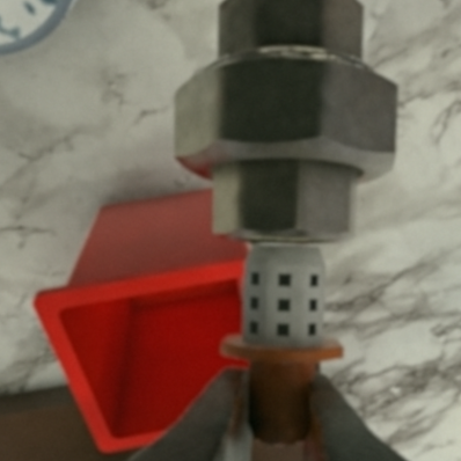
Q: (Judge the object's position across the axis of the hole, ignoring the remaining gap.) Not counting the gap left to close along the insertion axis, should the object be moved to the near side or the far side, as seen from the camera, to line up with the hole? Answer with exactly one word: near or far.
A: near
